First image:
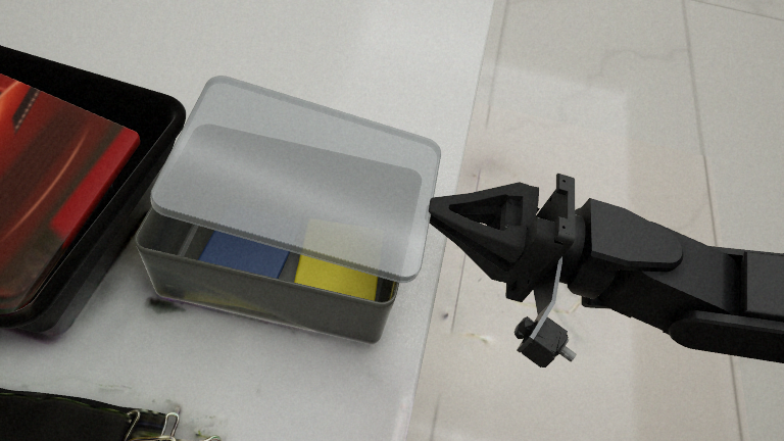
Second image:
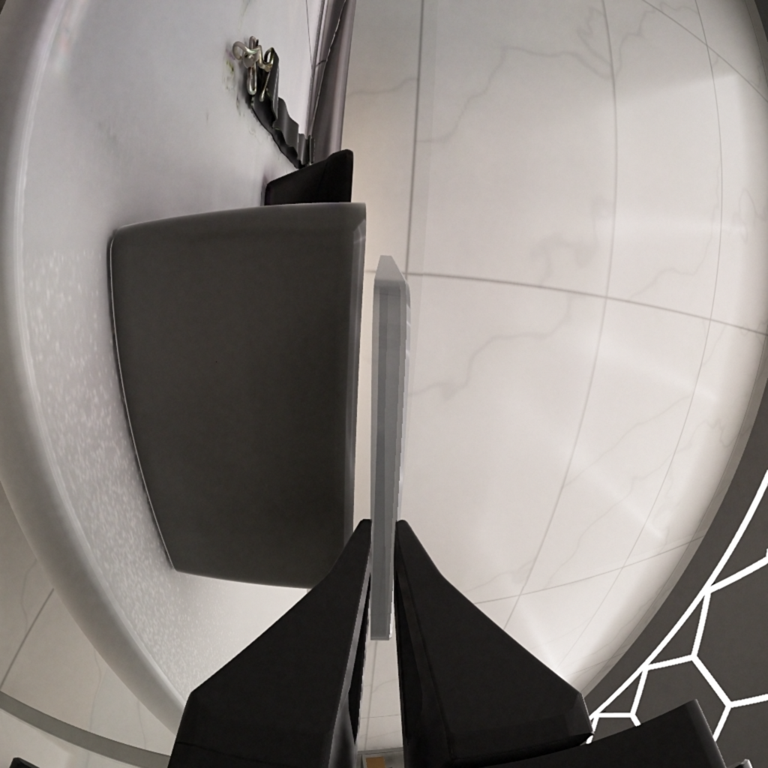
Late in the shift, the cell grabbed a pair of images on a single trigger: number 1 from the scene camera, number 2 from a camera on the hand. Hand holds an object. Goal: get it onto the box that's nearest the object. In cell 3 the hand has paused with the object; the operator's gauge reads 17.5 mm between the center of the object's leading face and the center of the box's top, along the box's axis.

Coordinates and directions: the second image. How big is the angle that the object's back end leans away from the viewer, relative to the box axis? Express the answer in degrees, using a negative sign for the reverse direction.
-8
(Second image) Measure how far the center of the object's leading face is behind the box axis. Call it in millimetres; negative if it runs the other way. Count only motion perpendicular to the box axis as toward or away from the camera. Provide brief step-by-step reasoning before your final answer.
The second image: leading end at (376, 400), box at (343, 357)
The first image: leading end at (307, 176), box at (287, 206)
Let g be the gap along the axis, d the offset away from the second image's camera, and s the offset downward in the second image
s ≈ 22.4 mm
In the second image it looks 17.6 mm out along the axis: 1.0 g - 0.04 d = 17.6
In the first image it looks 15.3 mm across the axis (right is positive): -0.81 d + 0.59 s = 15.3
Solving: g = 17.5 mm, d = -2.6 mm
So: -2.6
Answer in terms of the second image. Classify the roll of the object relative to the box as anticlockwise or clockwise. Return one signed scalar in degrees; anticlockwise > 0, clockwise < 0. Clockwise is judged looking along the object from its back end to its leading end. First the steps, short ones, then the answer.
Across its leading end, its midline runs from (374, 505) to (378, 261)
Matched to the box, that would run from (374, 507) to (378, 261)
So it's rolled about 1° anticlockwise
So: +1
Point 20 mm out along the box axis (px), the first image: (287, 189)
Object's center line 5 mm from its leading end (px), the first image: (308, 172)
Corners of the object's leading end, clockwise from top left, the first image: (211, 77), (440, 148), (416, 287), (144, 210)
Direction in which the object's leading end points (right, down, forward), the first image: [-0.24, 0.55, 0.80]
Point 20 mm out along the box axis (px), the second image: (380, 358)
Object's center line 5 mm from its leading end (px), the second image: (385, 400)
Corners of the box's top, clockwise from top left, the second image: (368, 194), (351, 604), (337, 403), (343, 232)
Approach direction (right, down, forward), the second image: [-0.99, -0.01, -0.15]
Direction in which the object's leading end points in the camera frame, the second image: [-1.00, -0.02, -0.01]
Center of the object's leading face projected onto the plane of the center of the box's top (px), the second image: (343, 399)
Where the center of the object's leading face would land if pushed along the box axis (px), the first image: (307, 190)
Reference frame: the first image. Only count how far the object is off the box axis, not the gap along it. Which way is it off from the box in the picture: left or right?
Right
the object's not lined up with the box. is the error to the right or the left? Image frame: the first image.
to the right
